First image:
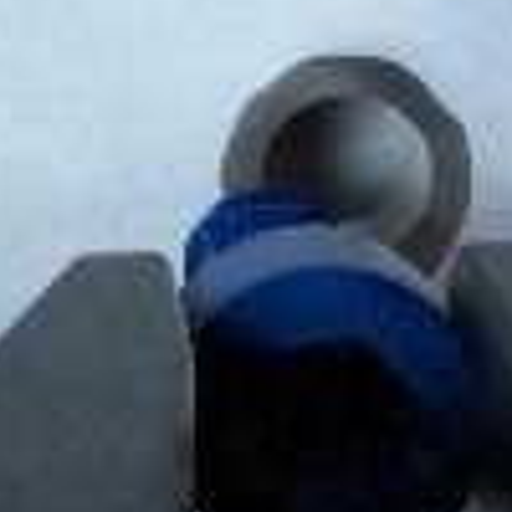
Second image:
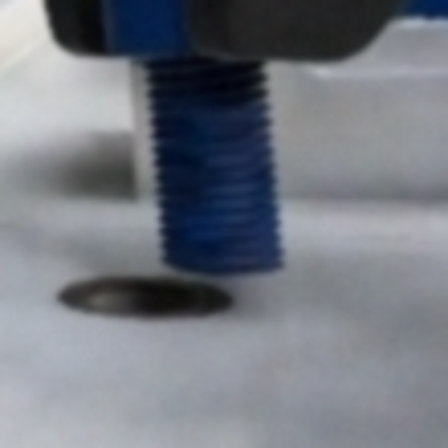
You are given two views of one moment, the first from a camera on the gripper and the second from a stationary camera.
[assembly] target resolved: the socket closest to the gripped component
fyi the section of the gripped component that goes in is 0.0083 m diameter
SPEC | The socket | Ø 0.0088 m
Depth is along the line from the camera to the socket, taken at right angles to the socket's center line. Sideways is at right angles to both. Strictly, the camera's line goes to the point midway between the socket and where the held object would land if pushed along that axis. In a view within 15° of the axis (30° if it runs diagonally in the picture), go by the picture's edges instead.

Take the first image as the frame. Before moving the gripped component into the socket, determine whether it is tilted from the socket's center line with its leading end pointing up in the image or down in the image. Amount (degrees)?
0 degrees
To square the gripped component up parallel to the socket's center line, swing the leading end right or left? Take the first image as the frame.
right
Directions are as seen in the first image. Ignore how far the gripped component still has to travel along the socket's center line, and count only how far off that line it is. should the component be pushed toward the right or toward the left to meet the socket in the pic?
toward the right
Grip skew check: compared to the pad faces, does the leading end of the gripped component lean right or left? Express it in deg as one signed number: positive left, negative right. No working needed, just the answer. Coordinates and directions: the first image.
0
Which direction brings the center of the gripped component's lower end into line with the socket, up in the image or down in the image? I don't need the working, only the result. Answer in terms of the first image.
up
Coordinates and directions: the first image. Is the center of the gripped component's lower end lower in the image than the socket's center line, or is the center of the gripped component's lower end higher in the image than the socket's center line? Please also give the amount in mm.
3.7 mm lower
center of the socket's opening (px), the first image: (347, 179)
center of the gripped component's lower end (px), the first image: (263, 266)
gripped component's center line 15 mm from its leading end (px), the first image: (295, 340)
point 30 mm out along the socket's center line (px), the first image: (397, 326)
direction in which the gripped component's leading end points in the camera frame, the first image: [0.02, -0.12, 0.99]
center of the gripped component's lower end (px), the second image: (221, 264)
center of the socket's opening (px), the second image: (142, 296)
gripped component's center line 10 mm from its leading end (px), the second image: (211, 158)
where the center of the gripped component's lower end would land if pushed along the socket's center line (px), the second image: (222, 304)
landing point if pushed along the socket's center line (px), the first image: (261, 248)
